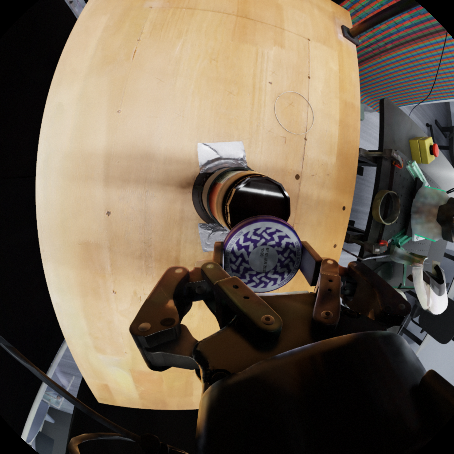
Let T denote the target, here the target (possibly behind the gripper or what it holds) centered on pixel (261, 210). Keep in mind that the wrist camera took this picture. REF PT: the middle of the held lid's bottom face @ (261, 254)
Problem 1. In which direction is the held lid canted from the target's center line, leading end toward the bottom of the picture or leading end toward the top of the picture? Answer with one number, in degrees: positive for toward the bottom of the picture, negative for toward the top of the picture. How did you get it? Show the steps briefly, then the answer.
Leading end at (261, 254)
10 mm back along its center line: (263, 260)
If it were straight, that would be at (266, 259)
The difference has a component of 0.7 px toward the bottom of the picture
At about 1.17 px/mm, that's 0.7 / 1.17 = 0.6 mm
Its tail end leans asin(0.6 / 10) = 3° that way, so its leading end points toward the top of the picture
So: -3
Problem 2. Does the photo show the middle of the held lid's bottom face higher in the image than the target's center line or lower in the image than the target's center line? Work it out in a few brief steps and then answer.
Leading end at (261, 254), target at (261, 210)
Gap along the axis ≈ 20.5 mm
Pushed straight on, it lands at (253, 246)
Its miss has a component of 35.6 px toward the bottom of the picture
Scale that way ≈ 1.08 px/mm
Offset = 35.6 / 1.08 = 33.0 mm
So: lower
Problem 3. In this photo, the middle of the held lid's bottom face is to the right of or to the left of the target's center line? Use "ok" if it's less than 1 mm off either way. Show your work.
Leading end at (261, 254), target at (261, 210)
Gap along the axis ≈ 20.5 mm
Pushed straight on, it lands at (253, 246)
Its miss has a component of 6.7 px left
Scale that way ≈ 1.04 px/mm
Offset = 6.7 / 1.04 = 6.4 mm
So: left
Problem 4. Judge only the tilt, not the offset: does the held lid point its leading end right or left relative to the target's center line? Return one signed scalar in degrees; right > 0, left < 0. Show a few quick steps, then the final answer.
Leading end at (261, 254)
10 mm back along its center line: (263, 260)
If it were straight, that would be at (266, 259)
The difference has a component of 2.7 px left
At about 1.18 px/mm, that's 2.7 / 1.18 = 2.3 mm
Its tail end leans asin(2.3 / 10) = 13° that way, so its leading end points right
So: 13
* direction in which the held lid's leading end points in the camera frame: [0.01, -0.31, 0.95]
